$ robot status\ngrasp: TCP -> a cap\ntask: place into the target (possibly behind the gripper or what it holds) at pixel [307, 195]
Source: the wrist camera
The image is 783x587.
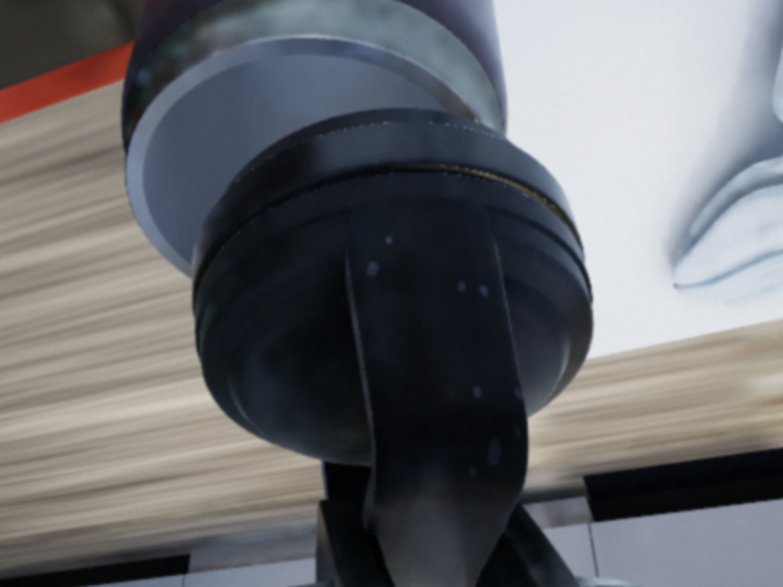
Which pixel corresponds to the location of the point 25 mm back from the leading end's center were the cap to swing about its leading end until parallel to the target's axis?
(377, 328)
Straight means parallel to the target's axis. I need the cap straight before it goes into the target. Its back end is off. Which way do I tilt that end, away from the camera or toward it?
Toward the camera.
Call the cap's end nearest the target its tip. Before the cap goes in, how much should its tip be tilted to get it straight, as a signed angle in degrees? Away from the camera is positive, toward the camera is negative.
+3°
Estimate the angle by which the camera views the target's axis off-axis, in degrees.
43
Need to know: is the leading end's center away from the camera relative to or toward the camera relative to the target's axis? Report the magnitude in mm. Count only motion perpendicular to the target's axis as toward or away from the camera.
6.1 mm away
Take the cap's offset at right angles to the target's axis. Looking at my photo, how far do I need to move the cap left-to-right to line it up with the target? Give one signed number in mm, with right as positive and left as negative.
-14.7 mm
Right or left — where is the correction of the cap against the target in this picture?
Left
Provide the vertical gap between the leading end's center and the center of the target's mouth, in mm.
5.7
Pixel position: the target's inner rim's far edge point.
(308, 305)
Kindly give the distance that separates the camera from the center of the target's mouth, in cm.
20.7 cm
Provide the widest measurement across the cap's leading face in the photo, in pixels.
336
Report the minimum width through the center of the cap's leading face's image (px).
223
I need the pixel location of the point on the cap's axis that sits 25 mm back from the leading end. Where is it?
(390, 331)
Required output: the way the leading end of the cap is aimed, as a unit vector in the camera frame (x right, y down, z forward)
[-0.03, -0.79, 0.62]
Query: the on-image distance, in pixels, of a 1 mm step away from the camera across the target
3.5
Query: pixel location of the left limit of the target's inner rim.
(142, 192)
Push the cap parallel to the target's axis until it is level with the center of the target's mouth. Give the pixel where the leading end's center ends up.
(376, 217)
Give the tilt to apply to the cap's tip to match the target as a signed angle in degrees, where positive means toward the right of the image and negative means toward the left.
+6°
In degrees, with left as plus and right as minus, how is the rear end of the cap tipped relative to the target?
-6°
